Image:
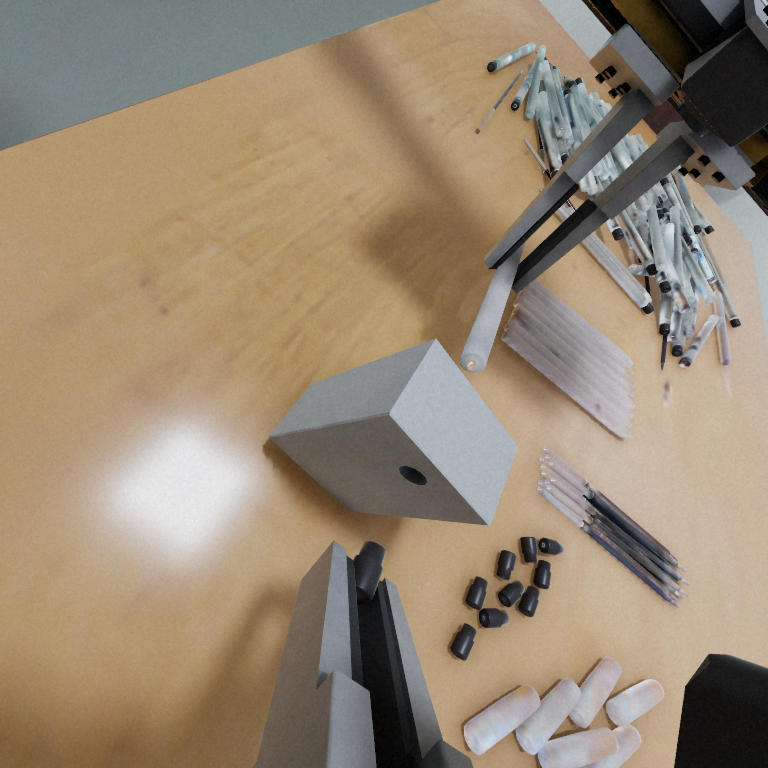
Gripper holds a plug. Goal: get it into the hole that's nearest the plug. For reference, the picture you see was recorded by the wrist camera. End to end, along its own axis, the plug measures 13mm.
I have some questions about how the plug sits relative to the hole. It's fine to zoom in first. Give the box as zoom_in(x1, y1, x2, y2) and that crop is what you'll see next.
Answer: zoom_in(300, 430, 490, 620)
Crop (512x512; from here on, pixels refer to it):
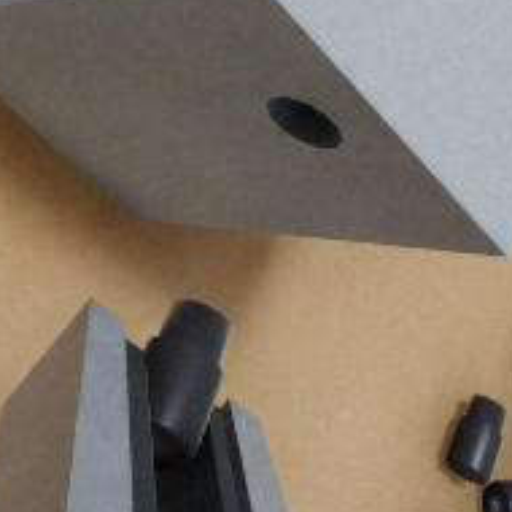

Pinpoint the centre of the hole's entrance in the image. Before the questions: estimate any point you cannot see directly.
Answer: (304, 123)

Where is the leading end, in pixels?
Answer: (201, 319)

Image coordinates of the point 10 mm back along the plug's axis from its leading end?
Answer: (161, 416)

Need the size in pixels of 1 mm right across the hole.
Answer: 9.0

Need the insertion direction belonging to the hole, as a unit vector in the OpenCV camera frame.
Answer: [0.46, -0.68, 0.56]

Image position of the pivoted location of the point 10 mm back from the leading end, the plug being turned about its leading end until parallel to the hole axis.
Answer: (151, 418)

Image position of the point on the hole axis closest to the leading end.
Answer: (200, 324)

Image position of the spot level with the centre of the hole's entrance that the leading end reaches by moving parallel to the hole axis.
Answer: (306, 116)

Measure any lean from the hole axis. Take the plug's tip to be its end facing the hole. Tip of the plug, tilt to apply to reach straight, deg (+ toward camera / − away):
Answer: 12°

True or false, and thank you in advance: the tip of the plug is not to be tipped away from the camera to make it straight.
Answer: True

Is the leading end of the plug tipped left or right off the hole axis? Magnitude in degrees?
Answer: Left, 5°

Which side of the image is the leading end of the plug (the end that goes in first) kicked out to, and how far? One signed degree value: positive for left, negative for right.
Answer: 5°
